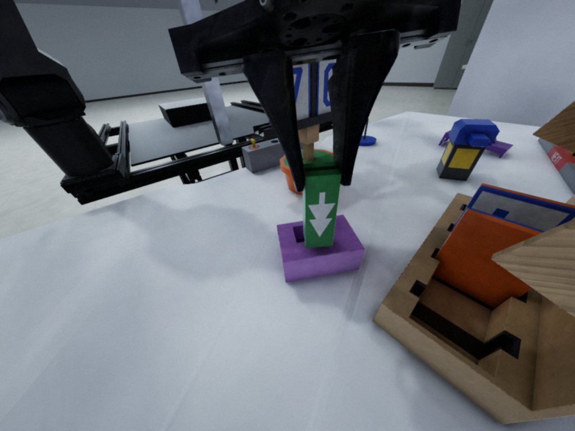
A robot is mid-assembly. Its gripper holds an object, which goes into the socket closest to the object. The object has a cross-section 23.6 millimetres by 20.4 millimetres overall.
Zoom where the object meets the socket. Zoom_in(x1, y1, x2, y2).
zoom_in(260, 150, 410, 300)
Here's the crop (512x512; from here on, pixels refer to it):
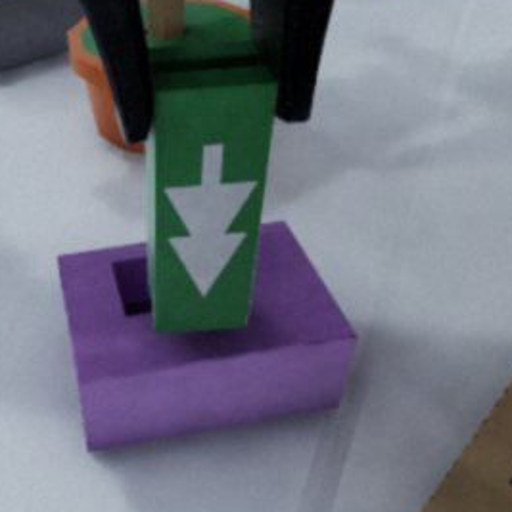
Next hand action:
Twist the object 6 deg counterclockwise, as seen from its top. Shift the object 9.3 mm left and 15.1 mm away from the camera. Then push it straight in.
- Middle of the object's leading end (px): [194, 303]
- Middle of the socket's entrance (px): [161, 281]
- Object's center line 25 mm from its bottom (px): [198, 233]
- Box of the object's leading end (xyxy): [147, 274, 247, 335]
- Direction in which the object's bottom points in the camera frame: [0.06, 0.77, 0.63]
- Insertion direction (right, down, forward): [0.07, 0.78, 0.63]
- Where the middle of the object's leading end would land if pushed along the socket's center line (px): [194, 320]
